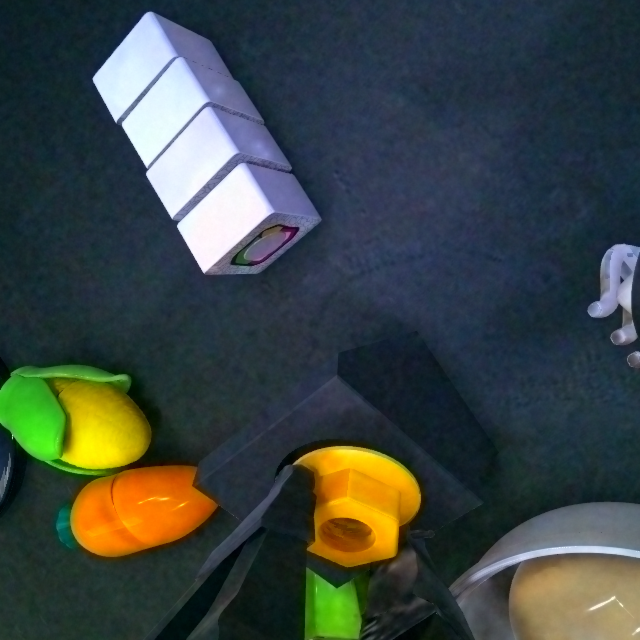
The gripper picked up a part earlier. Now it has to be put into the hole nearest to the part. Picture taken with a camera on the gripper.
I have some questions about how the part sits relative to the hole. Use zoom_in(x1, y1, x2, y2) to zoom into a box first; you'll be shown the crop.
zoom_in(260, 260, 540, 540)
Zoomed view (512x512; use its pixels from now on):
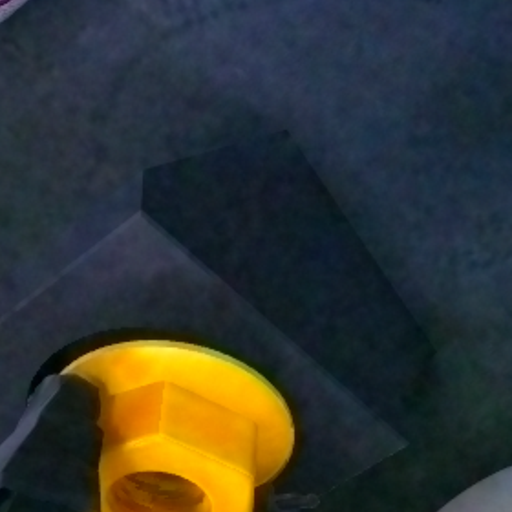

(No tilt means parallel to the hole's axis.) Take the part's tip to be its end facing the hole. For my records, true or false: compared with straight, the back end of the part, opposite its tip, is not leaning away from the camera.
False

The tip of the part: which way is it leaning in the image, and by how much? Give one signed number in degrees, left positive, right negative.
-5°

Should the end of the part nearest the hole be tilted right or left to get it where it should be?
left

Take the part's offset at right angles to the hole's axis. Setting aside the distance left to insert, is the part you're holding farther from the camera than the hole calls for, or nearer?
Nearer

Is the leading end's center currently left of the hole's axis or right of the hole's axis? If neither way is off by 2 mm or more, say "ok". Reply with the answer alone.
right

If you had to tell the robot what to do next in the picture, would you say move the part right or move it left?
I'd say move it left.

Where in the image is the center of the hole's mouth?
[139, 415]

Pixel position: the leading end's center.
[168, 425]

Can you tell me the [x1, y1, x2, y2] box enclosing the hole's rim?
[25, 327, 254, 494]

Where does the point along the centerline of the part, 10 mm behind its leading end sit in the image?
[161, 487]

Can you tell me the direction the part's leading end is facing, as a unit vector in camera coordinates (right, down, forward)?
[0.13, -0.59, 0.79]

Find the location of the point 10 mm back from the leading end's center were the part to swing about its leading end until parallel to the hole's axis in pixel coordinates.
[167, 482]

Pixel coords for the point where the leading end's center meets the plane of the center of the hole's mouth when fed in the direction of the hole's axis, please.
[168, 341]
